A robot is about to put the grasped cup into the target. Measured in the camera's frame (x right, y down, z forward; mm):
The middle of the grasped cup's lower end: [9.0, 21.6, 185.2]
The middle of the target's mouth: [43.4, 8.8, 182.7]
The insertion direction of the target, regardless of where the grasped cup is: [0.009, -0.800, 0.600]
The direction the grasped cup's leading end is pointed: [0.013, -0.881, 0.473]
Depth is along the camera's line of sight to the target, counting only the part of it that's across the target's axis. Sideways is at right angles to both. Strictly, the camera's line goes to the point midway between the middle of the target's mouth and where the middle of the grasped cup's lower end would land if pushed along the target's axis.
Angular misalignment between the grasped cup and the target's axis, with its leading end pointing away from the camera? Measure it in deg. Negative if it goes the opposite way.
-9

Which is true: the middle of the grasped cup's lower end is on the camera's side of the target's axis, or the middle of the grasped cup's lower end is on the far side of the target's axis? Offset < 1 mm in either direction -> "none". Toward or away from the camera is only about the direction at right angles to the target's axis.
far side

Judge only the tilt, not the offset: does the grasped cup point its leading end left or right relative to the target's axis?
right

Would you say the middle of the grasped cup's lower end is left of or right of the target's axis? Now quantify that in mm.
35.4 mm left
